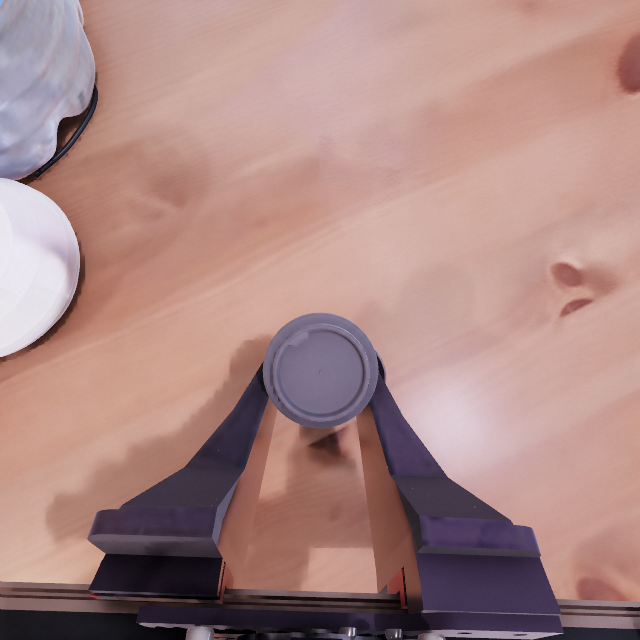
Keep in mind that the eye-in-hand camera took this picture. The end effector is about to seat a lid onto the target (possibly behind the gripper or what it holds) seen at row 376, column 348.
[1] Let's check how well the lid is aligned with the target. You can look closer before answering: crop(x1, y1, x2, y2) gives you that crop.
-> crop(200, 230, 450, 480)
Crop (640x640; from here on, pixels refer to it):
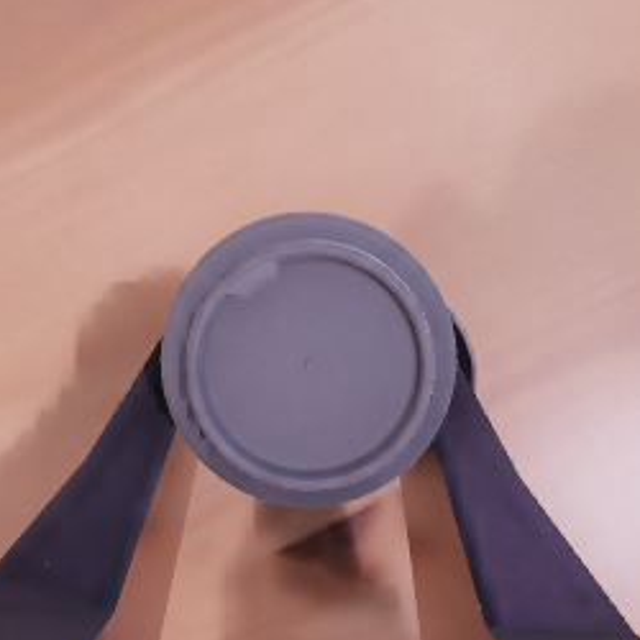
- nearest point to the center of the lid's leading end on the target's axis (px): (398, 356)
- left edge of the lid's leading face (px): (161, 358)
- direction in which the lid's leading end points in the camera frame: [-0.03, -0.03, 1.00]
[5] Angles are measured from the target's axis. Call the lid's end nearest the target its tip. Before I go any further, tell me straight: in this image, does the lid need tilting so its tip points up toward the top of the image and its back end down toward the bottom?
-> No
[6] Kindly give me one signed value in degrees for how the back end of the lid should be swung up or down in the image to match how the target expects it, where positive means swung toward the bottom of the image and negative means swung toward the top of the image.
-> -13°
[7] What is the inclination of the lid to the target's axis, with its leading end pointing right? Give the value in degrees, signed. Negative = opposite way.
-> -1
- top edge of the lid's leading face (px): (309, 211)
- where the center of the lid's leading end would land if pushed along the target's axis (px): (307, 375)
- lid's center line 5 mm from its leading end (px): (309, 363)
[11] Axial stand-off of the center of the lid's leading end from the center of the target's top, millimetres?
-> Unclear from nearly end-on: roughly 24 to 42 mm. A side view would settle it.
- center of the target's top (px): (379, 374)
